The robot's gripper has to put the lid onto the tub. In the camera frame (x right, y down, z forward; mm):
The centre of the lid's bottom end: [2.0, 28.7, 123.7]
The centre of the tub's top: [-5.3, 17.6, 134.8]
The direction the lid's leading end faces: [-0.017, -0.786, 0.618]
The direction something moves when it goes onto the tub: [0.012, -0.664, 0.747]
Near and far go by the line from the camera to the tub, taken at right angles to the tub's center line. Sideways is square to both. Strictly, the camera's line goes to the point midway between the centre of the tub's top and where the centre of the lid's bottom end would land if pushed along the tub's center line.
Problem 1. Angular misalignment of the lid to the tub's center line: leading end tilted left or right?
Left
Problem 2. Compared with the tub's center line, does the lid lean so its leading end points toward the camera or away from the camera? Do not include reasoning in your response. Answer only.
Toward
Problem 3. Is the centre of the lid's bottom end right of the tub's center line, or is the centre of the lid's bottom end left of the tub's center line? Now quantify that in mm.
Right, 7.5 mm
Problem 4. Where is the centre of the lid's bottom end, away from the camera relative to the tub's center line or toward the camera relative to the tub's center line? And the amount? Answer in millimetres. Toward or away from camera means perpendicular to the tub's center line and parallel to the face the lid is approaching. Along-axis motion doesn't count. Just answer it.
Away, 0.7 mm
